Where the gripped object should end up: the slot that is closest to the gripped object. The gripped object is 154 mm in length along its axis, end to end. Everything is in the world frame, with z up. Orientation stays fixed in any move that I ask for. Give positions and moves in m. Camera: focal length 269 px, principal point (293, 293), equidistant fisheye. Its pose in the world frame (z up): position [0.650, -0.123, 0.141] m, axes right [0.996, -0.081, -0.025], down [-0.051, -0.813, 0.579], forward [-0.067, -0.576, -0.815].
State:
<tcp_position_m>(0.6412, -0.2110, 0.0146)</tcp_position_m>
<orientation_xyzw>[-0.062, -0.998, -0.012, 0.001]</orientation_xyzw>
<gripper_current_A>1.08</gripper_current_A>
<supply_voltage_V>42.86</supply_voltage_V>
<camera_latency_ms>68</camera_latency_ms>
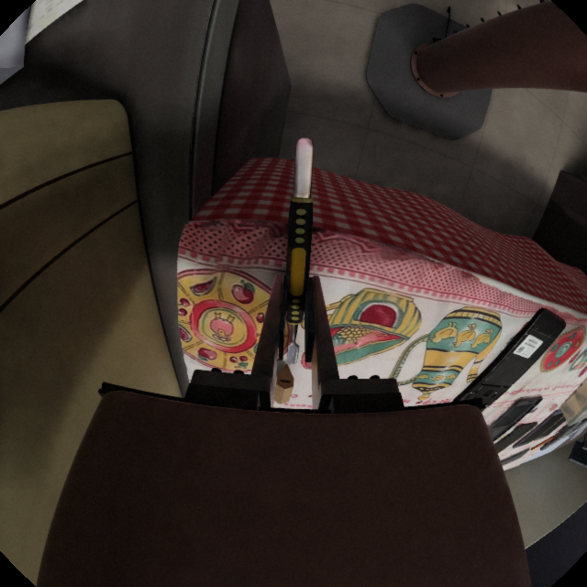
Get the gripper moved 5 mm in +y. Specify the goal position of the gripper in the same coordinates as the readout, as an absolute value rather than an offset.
(0.6412, -0.2060, 0.0146)
